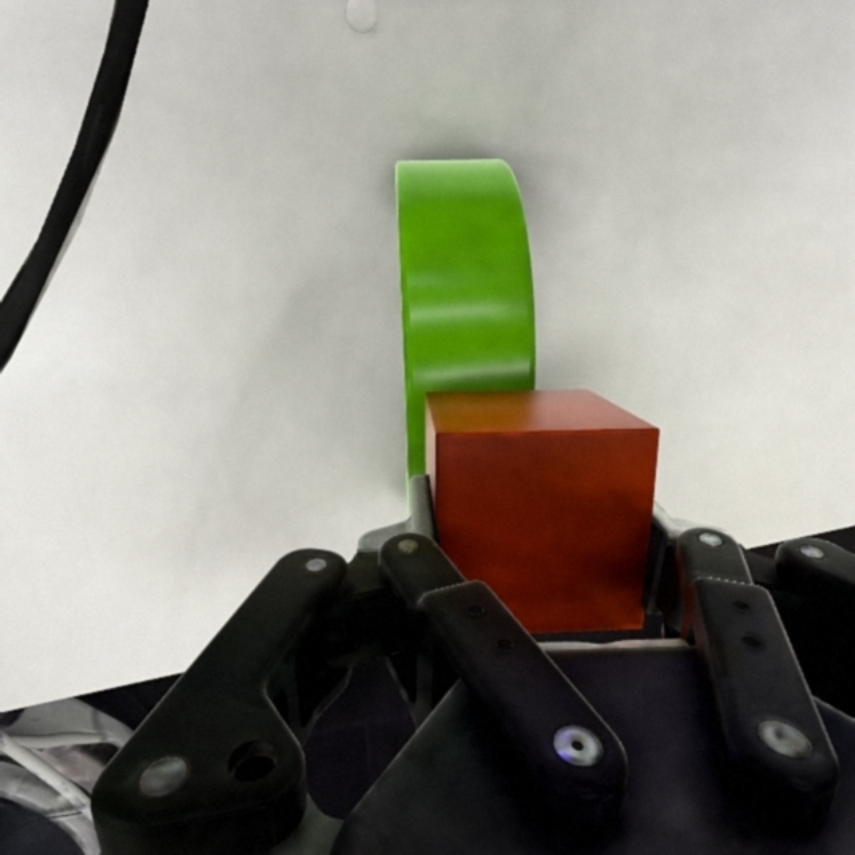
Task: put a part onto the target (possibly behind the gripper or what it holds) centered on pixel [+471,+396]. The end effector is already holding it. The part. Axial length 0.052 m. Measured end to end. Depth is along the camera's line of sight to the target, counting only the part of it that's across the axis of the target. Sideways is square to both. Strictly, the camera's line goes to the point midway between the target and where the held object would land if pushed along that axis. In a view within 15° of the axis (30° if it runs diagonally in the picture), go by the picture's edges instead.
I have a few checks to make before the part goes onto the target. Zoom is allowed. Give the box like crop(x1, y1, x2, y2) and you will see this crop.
crop(310, 310, 660, 660)
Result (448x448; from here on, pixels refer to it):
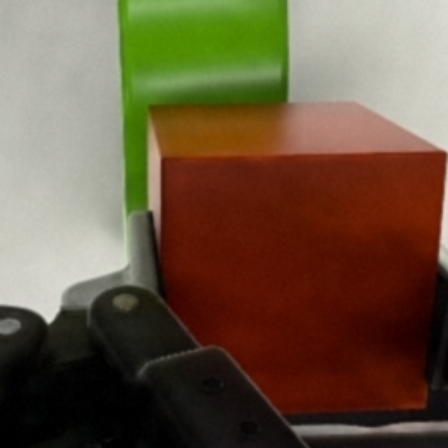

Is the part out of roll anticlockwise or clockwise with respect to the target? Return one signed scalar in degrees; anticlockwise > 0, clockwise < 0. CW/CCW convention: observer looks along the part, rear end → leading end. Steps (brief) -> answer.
Across its leading end, its midline runs from (147,205) to (350,200)
Matched to the target, that would run from (147,207) to (351,198)
So it's rolled about 1° clockwise
=> -1

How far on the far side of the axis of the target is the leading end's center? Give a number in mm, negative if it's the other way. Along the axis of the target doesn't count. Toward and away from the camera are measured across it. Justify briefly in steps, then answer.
Leading end at (249,203), target at (206,110)
Gap along the axis ≈ 4.4 mm
Pushed straight on, it lands at (246,196)
Its miss has a component of 94.7 px further from the camera
Scale that way ≈ 3.75 px/mm
Offset = 94.7 / 3.75 = 25.3 mm
=> 25.3

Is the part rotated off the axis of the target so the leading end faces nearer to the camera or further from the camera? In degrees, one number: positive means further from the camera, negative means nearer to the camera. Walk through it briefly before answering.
If it were straight, the part would be seen about 26° from end-on
It's seen about 20° from end-on
Its rear end leans 26 - 20 = 6° nearer to the camera, so its leading end points further from the camera
=> 6

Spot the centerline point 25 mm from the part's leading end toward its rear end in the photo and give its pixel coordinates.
(270,238)

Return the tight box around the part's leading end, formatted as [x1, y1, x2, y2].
[146, 100, 356, 300]
